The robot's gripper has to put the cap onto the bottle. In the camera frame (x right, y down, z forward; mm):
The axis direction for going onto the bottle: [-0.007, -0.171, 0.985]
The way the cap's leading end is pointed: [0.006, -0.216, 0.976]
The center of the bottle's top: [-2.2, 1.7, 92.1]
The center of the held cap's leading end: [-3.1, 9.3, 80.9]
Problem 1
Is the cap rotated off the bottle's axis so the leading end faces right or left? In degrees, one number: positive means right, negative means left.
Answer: 0.7

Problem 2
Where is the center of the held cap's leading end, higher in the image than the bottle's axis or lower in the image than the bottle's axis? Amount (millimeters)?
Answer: lower, 5.6 mm

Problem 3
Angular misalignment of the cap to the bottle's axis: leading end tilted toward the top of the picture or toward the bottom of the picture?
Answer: up

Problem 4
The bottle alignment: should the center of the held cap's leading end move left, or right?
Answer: right
